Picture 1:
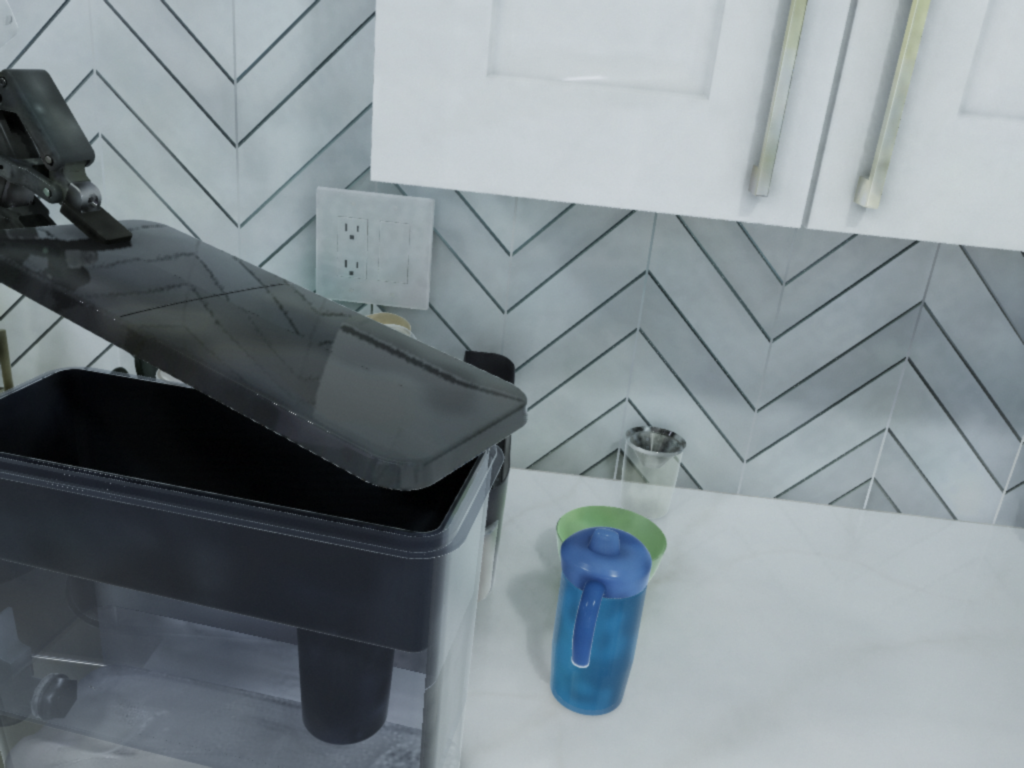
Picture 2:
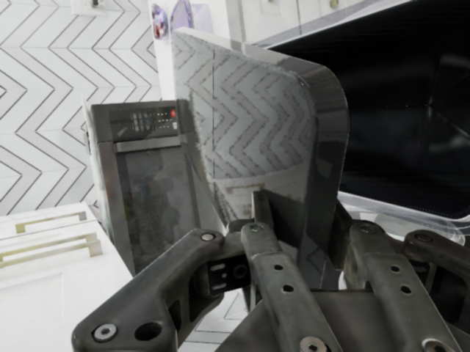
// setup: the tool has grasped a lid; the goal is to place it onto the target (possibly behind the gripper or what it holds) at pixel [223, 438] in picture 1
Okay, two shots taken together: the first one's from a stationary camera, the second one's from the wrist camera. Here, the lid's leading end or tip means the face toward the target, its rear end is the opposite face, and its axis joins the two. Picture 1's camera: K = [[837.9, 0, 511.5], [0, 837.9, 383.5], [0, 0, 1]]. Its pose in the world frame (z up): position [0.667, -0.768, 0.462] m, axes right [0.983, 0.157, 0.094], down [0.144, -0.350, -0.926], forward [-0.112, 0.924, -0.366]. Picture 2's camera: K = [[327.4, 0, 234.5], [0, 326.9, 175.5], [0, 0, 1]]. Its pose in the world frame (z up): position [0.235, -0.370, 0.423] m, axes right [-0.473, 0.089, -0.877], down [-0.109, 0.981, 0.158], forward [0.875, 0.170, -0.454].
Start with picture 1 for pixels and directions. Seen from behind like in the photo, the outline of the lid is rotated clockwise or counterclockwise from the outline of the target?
clockwise
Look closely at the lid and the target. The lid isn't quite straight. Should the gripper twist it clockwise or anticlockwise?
anticlockwise
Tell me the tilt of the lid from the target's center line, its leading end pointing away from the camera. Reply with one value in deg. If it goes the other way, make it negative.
4
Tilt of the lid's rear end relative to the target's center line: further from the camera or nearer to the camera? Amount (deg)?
Nearer, 4°
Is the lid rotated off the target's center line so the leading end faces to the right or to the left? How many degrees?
Left, 9°
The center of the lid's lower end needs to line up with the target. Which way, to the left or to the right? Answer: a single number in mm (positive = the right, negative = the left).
-13.9
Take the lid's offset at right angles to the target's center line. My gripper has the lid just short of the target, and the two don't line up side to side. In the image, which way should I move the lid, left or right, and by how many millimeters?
Left, 13.9 mm
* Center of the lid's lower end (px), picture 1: [247, 336]
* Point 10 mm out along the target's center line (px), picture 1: [222, 422]
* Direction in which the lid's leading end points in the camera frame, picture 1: [-0.26, 0.89, 0.38]
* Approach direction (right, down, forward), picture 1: [-0.09, 0.93, 0.37]
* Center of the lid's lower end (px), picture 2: [221, 127]
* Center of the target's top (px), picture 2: [292, 113]
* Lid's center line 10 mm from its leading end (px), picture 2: [209, 128]
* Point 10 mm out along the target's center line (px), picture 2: [282, 114]
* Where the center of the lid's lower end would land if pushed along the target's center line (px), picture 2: [283, 120]
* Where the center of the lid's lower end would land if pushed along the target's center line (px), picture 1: [249, 438]
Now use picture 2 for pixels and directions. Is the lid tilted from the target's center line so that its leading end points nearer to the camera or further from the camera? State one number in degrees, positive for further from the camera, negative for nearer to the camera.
-10
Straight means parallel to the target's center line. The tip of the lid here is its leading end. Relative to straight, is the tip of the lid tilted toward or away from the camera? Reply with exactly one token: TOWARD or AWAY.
TOWARD
